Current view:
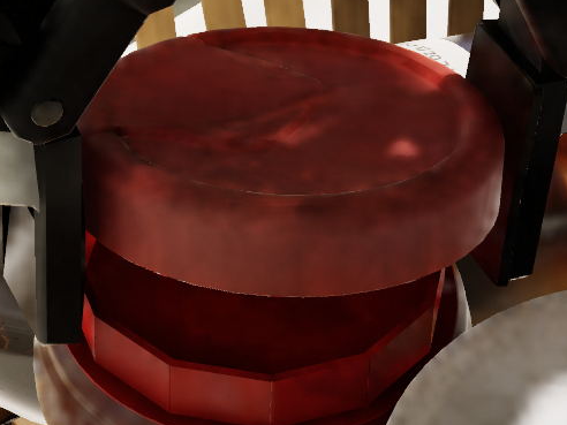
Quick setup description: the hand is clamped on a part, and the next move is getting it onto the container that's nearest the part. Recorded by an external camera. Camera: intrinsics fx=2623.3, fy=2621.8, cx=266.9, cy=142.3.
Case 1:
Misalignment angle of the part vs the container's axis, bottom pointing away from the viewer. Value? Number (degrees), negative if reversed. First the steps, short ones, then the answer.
Bottom at x=283, y=190
10 mm back along its center line: x=285, y=131
If it were straight, that would be at x=285, y=141
The difference has a component of 12.0 px away from the viewer
At about 4.49 px/mm, that's 12.0 / 4.49 = 2.7 mm
Its upper end leans asin(2.7 / 10) = 16° that way, so its bottom points toward the viewer
Answer: -16
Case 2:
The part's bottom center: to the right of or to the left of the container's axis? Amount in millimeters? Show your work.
Bottom at x=283, y=190, container at x=258, y=240
Gap along the axis ≈ 11.0 mm
Pushed straight on, it lands at x=281, y=242
Its miss has a component of 23.1 px to the right
Scale that way ≈ 6.51 px/mm
Offset = 23.1 / 6.51 = 3.5 mm
Answer: 3.5 mm right
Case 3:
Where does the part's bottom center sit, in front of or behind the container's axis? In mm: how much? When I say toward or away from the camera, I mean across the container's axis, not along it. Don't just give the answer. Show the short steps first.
Bottom at x=283, y=190, container at x=258, y=240
Gap along the axis ≈ 11.0 mm
Pushed straight on, it lands at x=281, y=242
Its miss has a component of 1.0 px toward the viewer
Scale that way ≈ 4.54 px/mm
Offset = 1.0 / 4.54 = 0.2 mm
Answer: 0.2 mm in front
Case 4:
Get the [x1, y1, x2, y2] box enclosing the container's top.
[70, 117, 444, 378]
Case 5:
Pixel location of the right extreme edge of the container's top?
x=447, y=247
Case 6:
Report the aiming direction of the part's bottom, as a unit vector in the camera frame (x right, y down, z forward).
[-0.03, 0.89, 0.45]
